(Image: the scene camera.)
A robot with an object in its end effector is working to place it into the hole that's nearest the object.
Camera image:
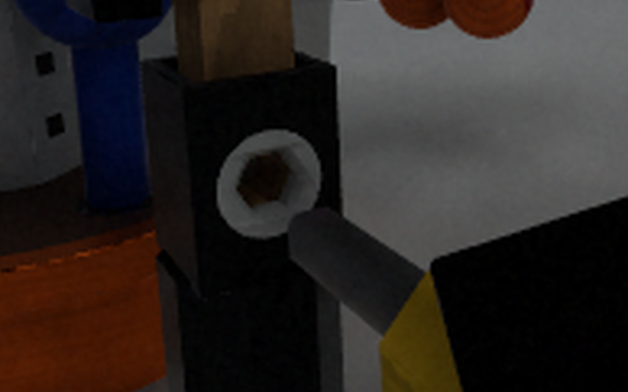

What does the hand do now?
Move the object 4.8 mm right and 2.4 mm down in the image. Then guide it straight in.
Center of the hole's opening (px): [270, 184]
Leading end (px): [300, 225]
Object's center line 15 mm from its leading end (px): [372, 279]
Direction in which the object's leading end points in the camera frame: [-0.53, -0.15, 0.84]
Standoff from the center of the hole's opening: 19.6 mm
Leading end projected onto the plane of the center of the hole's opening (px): [233, 172]
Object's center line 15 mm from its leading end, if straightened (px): [372, 282]
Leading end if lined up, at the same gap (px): [342, 237]
